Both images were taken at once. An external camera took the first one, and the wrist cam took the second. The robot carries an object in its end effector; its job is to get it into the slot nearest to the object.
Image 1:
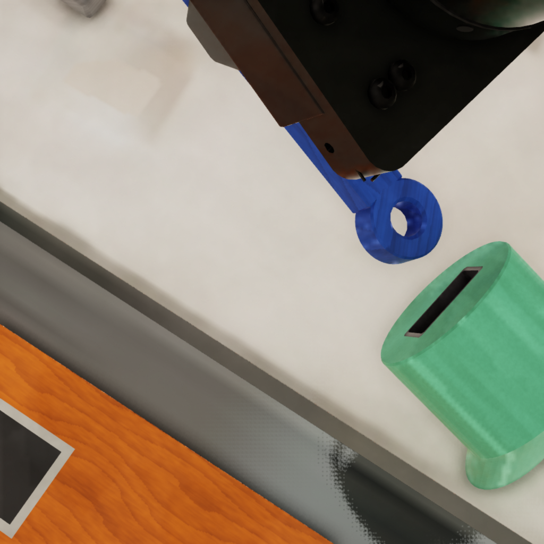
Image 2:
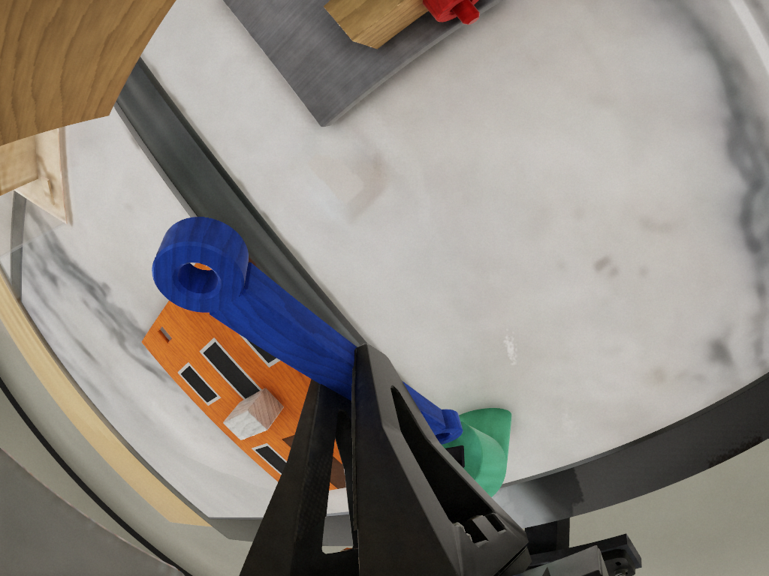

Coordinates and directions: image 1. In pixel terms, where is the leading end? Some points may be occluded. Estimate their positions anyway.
(423, 252)

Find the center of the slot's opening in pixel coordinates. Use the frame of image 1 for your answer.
(443, 301)

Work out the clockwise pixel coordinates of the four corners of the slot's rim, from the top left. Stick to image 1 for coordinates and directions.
(463, 270), (479, 270), (422, 333), (407, 332)

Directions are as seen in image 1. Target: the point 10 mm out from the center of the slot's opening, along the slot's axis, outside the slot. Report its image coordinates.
(417, 274)

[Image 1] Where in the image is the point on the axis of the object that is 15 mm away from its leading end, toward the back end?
(389, 210)

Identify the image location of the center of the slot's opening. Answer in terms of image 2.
(441, 459)

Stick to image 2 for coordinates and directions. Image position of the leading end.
(446, 433)

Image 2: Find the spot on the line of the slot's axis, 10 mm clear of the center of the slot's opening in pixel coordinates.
(432, 456)

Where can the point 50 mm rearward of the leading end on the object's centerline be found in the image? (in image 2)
(397, 403)

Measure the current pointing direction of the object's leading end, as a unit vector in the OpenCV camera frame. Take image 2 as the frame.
[0.51, 0.54, 0.67]

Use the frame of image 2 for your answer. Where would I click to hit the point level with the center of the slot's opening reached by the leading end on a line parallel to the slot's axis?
(455, 437)

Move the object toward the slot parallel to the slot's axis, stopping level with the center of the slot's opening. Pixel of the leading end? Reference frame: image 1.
(448, 278)

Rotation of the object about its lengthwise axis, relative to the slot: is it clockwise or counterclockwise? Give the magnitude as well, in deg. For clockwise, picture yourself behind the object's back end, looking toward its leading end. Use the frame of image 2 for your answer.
Counterclockwise, 12 degrees

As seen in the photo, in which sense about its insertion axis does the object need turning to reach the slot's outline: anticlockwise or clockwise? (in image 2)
clockwise

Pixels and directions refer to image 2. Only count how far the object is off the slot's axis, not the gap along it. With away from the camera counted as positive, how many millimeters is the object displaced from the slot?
-2 mm

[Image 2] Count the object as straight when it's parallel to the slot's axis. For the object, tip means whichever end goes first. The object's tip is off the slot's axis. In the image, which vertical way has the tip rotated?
Down

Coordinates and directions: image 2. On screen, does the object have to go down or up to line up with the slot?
Down

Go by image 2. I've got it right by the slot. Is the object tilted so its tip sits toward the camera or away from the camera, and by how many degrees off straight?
Tip away from the camera, 5°

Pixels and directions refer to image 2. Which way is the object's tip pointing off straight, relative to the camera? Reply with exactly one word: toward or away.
away

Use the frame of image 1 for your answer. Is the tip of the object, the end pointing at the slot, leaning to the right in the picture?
No

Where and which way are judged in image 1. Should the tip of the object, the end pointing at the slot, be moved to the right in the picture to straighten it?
Yes
